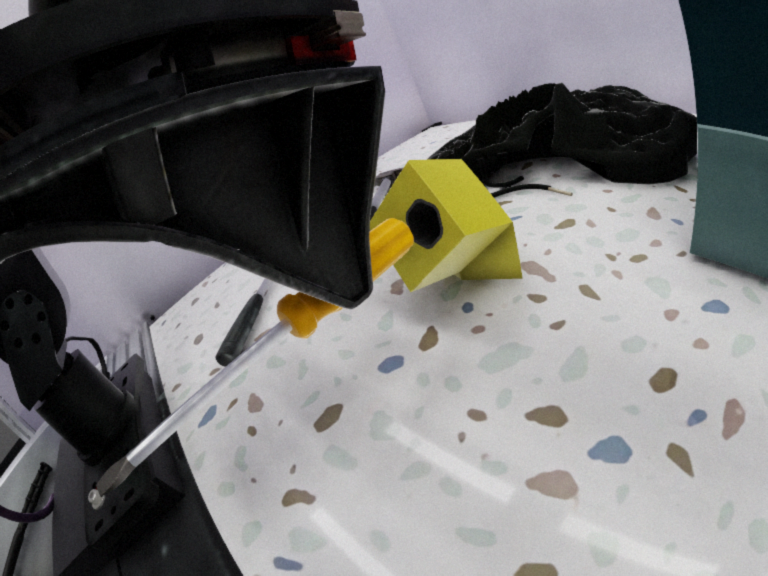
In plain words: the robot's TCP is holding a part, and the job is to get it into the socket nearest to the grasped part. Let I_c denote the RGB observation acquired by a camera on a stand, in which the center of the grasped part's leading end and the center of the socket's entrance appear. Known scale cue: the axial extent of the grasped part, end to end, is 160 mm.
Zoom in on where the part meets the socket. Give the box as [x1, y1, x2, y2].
[260, 100, 500, 340]
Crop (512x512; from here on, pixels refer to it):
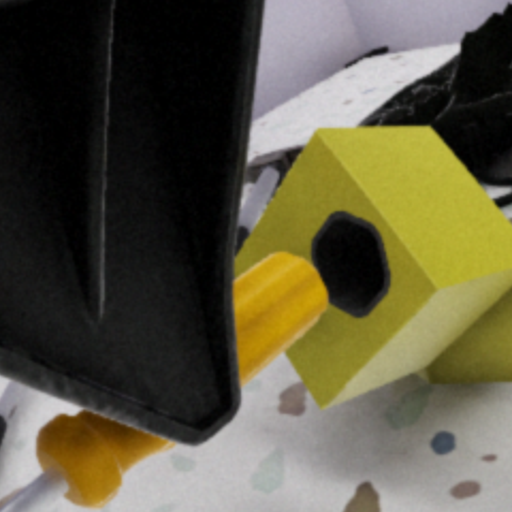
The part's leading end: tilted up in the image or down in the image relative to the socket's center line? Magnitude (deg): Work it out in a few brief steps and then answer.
Leading end at [298, 285]
50 mm back along its center line: [133, 417]
If it were straight, that would be at [93, 338]
The difference has a component of 86.1 px down in the image
At about 5.61 px/mm, that's 86.1 / 5.61 = 15.3 mm
Its back end leans asin(15.3 / 50) = 18° that way, so its leading end points up in the image
Final answer: Up, 18 degrees
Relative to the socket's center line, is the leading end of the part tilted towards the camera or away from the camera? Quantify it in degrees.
Away, 3 degrees
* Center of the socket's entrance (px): [348, 264]
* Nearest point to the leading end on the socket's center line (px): [294, 277]
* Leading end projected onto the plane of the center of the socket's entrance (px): [353, 271]
